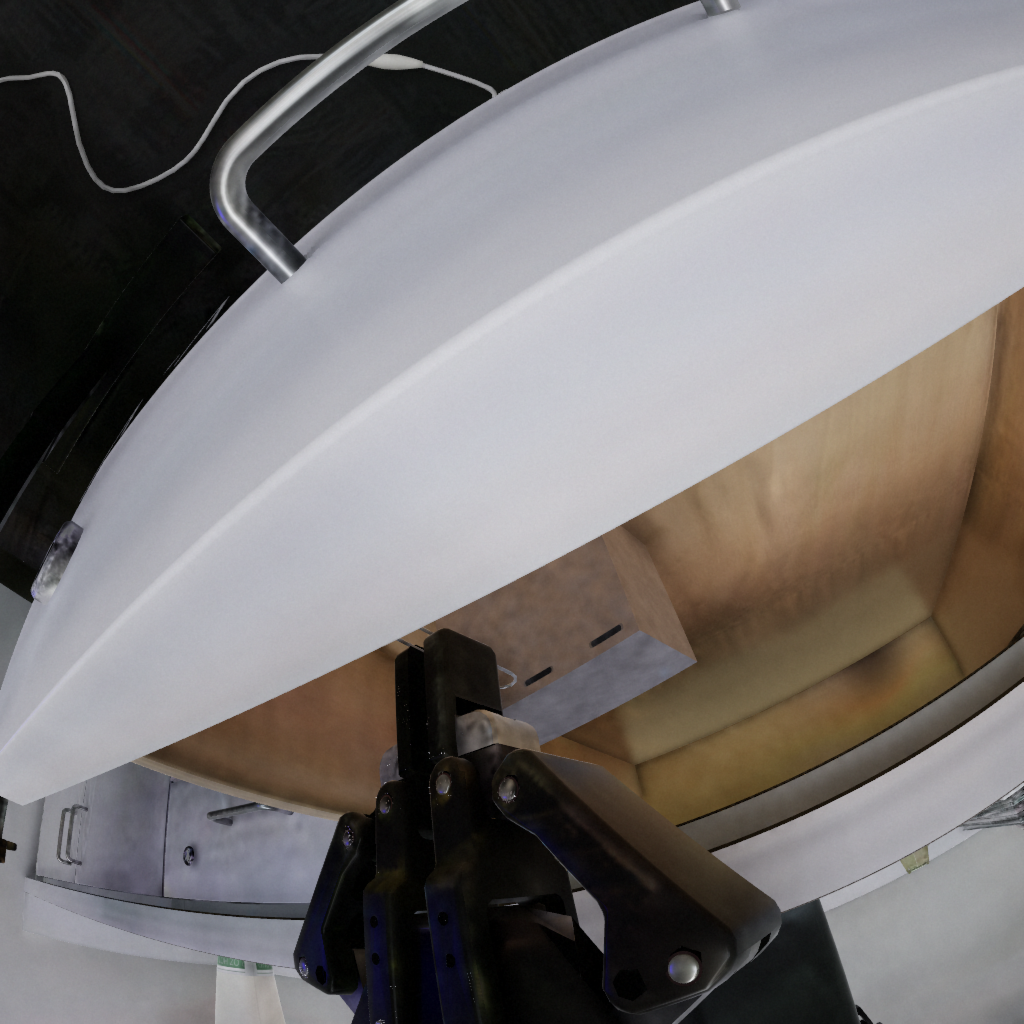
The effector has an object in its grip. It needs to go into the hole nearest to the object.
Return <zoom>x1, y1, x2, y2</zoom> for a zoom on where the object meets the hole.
<zoom>500, 640, 600, 740</zoom>
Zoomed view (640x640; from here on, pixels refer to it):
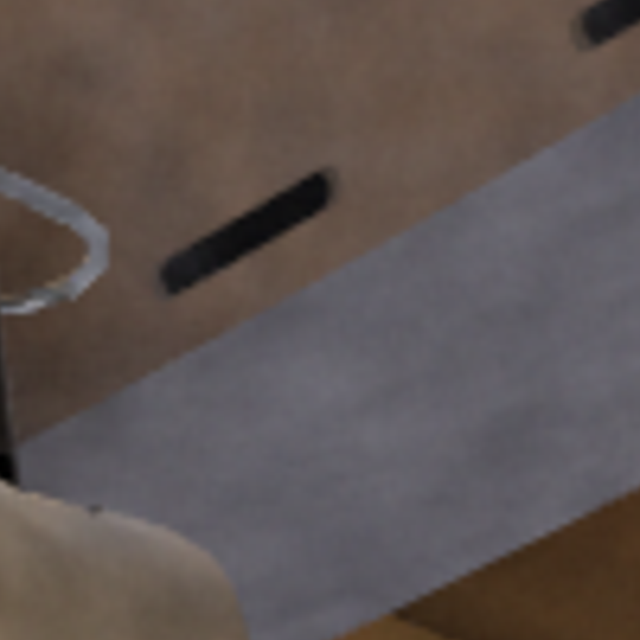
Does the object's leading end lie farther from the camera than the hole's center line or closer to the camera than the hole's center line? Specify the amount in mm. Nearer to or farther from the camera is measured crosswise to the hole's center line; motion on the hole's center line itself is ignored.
Farther, 0.3 mm
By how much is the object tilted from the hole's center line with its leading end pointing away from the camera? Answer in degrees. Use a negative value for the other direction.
-4
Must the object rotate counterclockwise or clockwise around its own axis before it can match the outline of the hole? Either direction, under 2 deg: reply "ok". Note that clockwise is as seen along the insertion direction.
ok
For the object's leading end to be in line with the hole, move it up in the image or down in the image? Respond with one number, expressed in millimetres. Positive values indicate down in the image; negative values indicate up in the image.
-5.4
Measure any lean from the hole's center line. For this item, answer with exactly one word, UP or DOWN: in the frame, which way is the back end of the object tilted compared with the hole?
UP
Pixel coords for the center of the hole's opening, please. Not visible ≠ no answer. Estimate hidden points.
[244, 235]
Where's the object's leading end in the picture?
[77, 290]
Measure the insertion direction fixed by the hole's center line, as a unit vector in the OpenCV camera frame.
[0.67, 0.44, 0.60]
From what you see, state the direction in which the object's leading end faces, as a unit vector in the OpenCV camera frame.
[0.68, 0.52, 0.52]
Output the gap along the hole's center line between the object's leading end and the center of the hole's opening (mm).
9.9 mm
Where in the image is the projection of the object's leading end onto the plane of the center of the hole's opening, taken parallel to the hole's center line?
[206, 331]
